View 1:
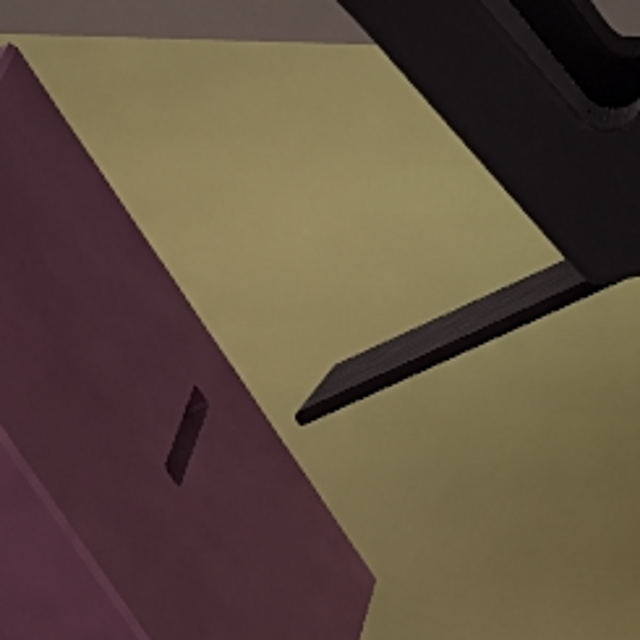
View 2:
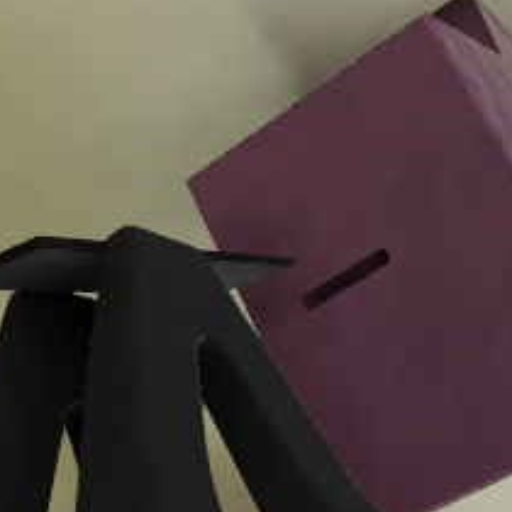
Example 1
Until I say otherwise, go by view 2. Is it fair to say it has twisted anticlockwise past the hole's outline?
No
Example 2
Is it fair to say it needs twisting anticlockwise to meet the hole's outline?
Yes
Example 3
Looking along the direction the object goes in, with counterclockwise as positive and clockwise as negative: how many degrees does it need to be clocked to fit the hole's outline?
11°
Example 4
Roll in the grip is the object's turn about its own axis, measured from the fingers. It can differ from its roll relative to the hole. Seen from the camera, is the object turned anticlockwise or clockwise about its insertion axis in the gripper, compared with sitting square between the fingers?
Clockwise
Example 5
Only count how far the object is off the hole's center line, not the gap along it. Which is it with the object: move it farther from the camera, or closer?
Move it closer to the camera, 11.1 mm.
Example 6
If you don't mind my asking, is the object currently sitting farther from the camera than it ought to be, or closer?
farther
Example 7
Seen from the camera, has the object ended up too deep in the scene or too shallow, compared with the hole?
Too deep
